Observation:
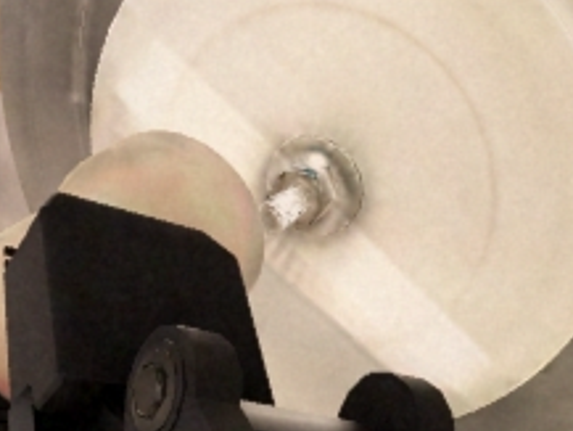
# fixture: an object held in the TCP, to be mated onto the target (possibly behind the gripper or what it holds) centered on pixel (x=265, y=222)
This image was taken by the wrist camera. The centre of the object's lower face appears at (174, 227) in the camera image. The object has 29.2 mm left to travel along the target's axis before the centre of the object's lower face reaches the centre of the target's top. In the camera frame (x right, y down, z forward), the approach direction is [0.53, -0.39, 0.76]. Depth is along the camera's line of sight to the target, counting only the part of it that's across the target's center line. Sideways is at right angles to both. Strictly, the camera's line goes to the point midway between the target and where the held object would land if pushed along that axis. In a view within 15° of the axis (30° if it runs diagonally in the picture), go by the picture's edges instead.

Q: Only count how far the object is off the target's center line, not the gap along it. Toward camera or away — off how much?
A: 9.3 mm toward the camera.
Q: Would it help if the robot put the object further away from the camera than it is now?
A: Yes
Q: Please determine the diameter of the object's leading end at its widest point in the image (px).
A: 203
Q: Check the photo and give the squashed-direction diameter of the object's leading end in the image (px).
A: 161
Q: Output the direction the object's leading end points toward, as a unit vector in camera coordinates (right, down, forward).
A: [0.50, -0.41, 0.76]
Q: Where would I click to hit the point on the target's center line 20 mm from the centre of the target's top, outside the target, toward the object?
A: (192, 277)
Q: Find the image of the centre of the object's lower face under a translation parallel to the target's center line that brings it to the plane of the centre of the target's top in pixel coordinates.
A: (289, 152)
